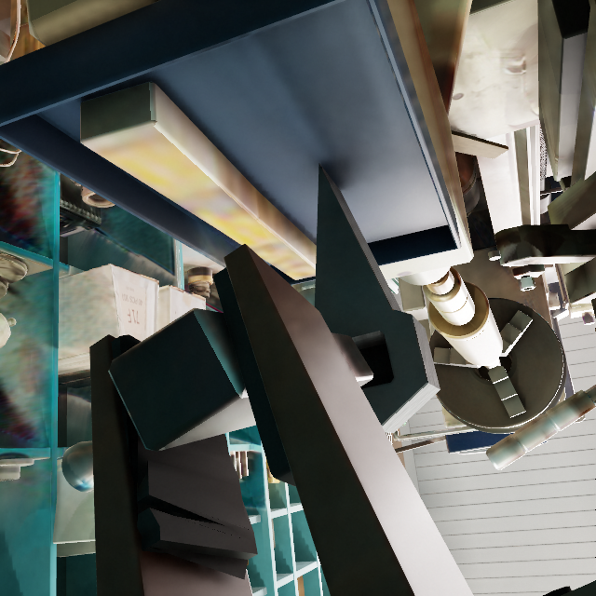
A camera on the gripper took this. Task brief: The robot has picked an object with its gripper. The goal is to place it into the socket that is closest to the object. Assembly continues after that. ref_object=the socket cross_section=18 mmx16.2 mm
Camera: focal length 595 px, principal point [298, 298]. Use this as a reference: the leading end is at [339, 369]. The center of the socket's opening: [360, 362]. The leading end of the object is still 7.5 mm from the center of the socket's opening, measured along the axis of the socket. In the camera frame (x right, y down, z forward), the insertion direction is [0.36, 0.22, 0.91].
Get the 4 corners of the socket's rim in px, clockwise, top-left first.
[328, 343], [383, 329], [394, 381], [338, 394]
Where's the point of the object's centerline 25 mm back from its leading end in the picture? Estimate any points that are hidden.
[316, 370]
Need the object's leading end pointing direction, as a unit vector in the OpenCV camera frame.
[0.31, 0.10, 0.95]
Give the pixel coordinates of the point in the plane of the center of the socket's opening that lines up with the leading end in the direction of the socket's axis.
[346, 372]
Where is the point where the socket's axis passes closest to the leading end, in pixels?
[354, 358]
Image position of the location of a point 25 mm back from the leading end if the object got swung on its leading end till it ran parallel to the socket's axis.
[311, 359]
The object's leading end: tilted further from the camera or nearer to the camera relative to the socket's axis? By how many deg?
5° further
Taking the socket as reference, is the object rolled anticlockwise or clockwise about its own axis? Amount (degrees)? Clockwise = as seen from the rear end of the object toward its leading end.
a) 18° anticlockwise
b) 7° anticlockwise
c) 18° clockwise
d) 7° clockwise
a
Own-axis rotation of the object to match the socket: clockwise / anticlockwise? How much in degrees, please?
18° clockwise
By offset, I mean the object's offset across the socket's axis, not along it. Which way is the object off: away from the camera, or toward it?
away
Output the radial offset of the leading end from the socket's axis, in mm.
5
